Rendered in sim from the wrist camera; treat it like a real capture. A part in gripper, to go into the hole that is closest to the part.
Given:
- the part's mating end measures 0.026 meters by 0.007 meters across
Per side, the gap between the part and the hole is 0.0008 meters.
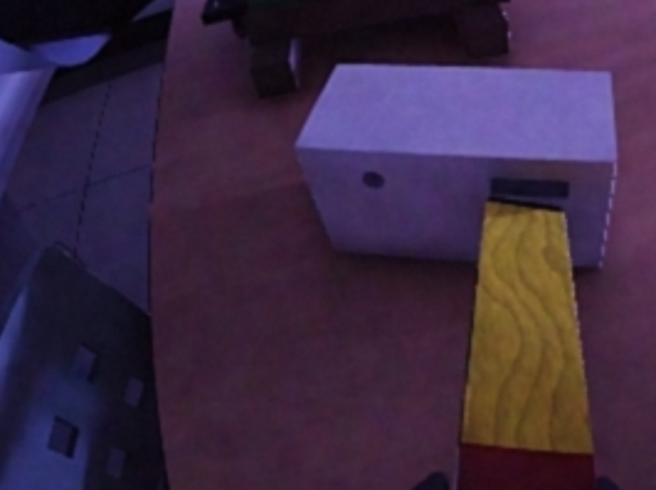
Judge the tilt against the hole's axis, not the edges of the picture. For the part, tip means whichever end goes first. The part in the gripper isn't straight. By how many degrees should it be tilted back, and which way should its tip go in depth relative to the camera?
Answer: 16°, tip toward the camera
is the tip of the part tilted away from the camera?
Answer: yes
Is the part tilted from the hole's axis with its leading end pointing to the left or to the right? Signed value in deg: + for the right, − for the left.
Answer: -2
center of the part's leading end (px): [524, 202]
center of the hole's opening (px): [528, 188]
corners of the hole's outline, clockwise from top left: [488, 177], [569, 181], [568, 198], [489, 194]
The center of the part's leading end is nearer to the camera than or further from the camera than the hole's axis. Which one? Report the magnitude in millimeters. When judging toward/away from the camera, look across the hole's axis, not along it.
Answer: nearer, 0.2 mm
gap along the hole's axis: 6.9 mm
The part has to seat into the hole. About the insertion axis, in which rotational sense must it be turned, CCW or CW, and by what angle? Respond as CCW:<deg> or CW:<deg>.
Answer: CCW:10
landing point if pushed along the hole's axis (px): [526, 187]
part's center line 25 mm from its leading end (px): [524, 247]
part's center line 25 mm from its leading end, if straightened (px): [519, 263]
